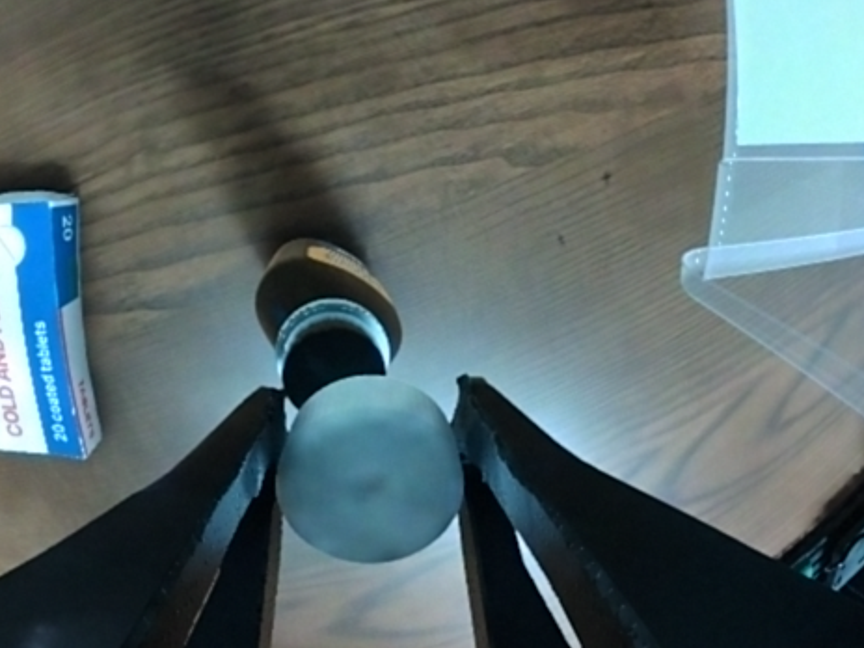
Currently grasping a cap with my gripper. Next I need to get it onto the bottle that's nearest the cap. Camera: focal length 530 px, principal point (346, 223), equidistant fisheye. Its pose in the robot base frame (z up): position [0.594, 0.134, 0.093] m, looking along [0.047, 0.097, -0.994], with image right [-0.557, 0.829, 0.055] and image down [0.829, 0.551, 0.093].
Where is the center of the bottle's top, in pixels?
(334, 378)
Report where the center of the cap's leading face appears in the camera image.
(370, 452)
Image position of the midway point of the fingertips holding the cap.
(368, 408)
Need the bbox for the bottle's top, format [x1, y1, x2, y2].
[280, 327, 387, 425]
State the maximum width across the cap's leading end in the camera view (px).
167 px
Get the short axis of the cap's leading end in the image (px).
144 px
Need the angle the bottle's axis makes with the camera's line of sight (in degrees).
22 deg
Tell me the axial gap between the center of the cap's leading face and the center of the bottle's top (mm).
31.4 mm
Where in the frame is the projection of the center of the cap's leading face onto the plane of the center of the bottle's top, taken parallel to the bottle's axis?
(357, 386)
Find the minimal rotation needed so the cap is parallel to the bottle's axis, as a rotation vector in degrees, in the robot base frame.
[-7, -1, 0]
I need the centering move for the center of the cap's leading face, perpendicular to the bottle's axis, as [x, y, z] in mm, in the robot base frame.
[1.1, -5.9, 0.0]
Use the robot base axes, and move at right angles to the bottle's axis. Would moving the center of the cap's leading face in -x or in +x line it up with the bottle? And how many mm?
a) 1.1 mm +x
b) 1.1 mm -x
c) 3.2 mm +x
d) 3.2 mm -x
a
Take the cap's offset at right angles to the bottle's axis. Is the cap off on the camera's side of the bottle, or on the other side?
the other side
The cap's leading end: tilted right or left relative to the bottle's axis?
right
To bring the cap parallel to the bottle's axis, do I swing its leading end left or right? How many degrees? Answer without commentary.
left, 6 deg
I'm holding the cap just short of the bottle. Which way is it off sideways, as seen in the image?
Right.
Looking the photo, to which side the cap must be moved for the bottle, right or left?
Left
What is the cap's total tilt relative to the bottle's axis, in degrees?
7 deg
